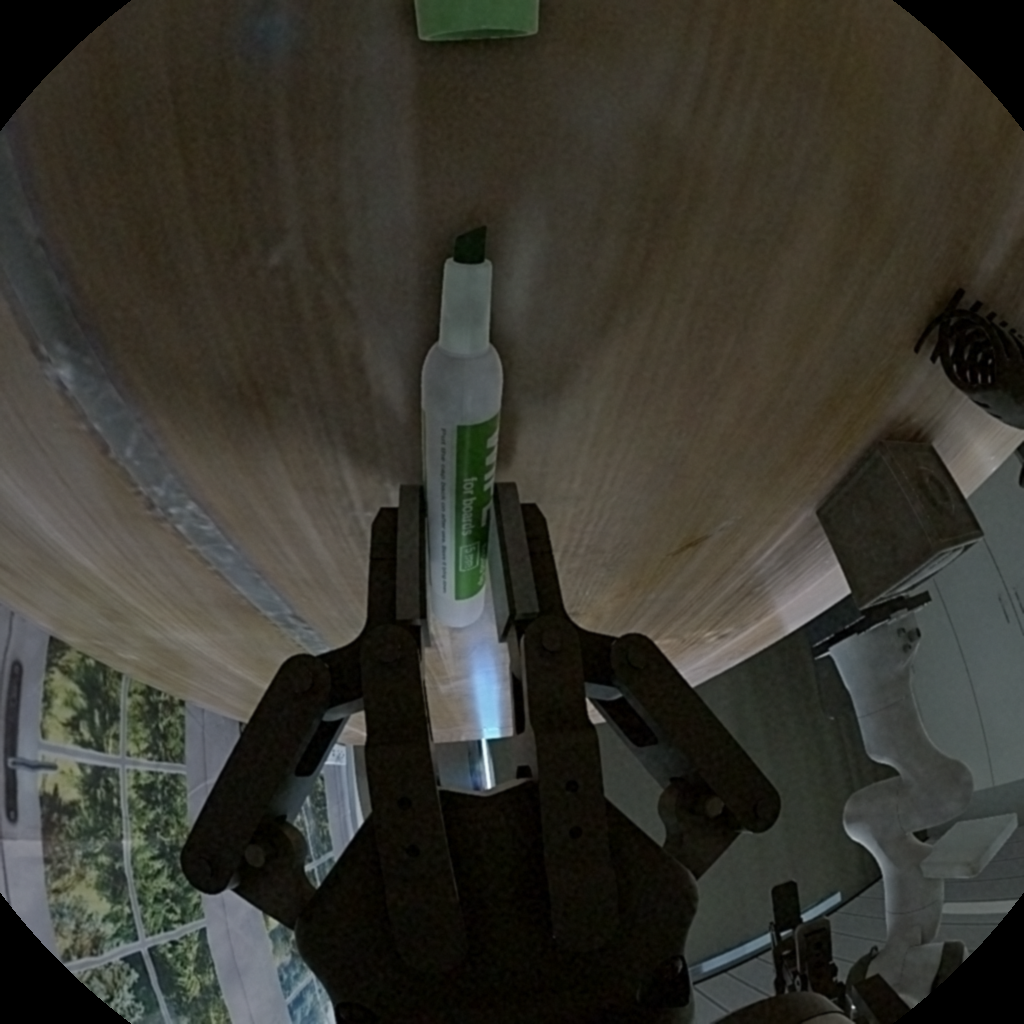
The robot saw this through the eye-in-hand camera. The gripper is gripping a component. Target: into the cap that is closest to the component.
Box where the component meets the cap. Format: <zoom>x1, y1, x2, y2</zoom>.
<zoom>240, 0, 710, 470</zoom>
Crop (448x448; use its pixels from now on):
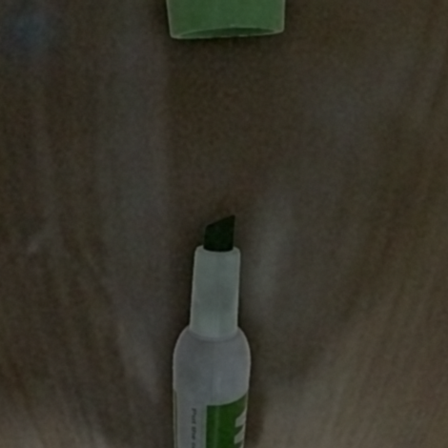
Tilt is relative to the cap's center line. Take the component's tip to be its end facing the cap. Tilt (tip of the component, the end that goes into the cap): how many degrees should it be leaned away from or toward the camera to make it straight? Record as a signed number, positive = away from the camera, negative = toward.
-7.7°
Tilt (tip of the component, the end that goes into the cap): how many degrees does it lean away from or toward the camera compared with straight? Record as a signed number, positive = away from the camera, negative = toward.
7.7°
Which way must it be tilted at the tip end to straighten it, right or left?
left
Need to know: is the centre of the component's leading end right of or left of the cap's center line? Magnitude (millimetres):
Left, 2 mm
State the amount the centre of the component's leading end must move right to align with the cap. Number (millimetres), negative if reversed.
+2
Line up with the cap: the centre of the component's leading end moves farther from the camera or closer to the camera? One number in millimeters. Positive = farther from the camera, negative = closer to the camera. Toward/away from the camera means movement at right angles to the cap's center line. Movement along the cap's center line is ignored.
-2
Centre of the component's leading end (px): x=225, y=214
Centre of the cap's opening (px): x=227, y=32
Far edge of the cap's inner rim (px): x=226, y=36
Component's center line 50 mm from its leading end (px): x=212, y=431
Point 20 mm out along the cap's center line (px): x=232, y=150
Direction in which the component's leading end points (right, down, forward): [0.10, -0.67, -0.74]
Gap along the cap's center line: 32 mm
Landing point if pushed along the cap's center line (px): x=215, y=34
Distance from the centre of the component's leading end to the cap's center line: 3 mm
